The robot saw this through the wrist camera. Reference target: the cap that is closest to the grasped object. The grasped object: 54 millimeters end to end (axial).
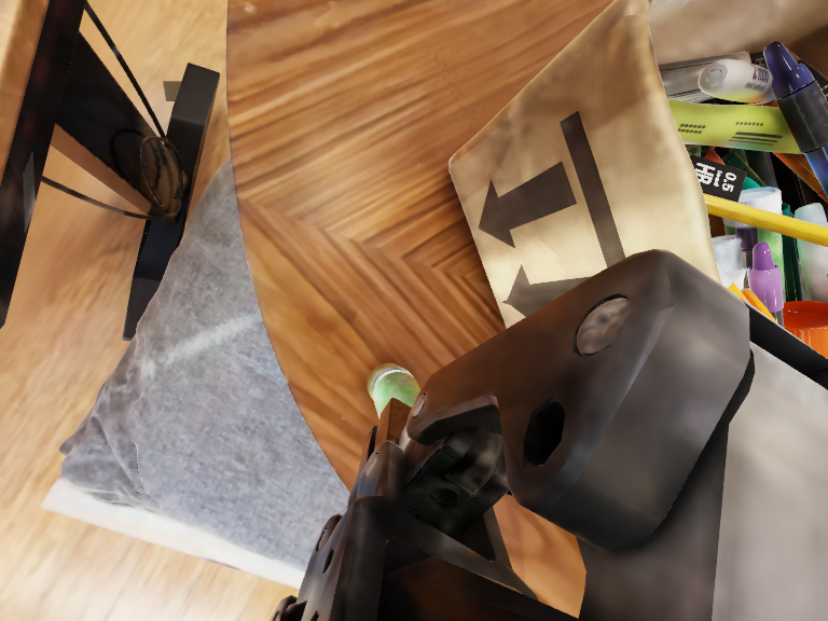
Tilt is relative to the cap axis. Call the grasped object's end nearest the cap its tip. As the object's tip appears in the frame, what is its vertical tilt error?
Tip tilted up

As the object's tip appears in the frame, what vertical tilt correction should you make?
Tip tilted down

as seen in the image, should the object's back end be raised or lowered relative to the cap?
it should be raised.

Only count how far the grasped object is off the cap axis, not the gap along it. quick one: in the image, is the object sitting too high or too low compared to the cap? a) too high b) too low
a

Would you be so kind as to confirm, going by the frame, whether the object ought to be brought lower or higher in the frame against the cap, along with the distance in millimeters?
Lower, 1 mm
